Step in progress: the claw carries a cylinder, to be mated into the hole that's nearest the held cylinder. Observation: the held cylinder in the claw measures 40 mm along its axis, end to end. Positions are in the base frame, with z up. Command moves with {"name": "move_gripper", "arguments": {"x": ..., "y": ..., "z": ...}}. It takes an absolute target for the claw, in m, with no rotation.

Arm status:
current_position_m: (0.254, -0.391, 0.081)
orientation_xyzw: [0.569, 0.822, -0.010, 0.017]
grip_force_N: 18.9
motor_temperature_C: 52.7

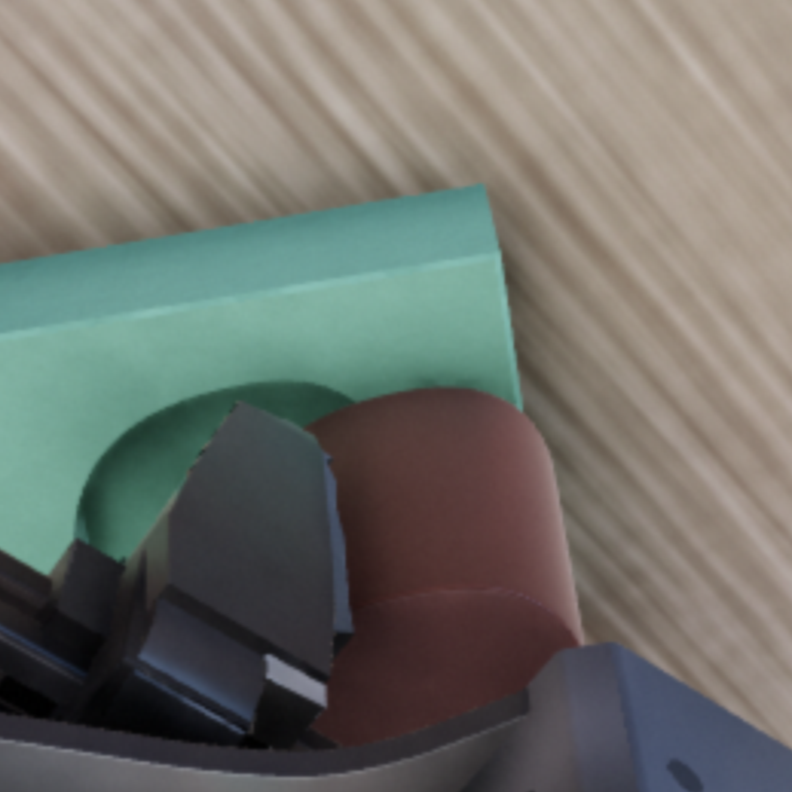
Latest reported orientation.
[0.569, 0.822, -0.010, 0.017]
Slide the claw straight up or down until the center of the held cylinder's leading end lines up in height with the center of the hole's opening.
{"name": "move_gripper", "arguments": {"x": 0.254, "y": -0.391, "z": 0.079}}
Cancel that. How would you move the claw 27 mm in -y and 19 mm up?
{"name": "move_gripper", "arguments": {"x": 0.254, "y": -0.418, "z": 0.100}}
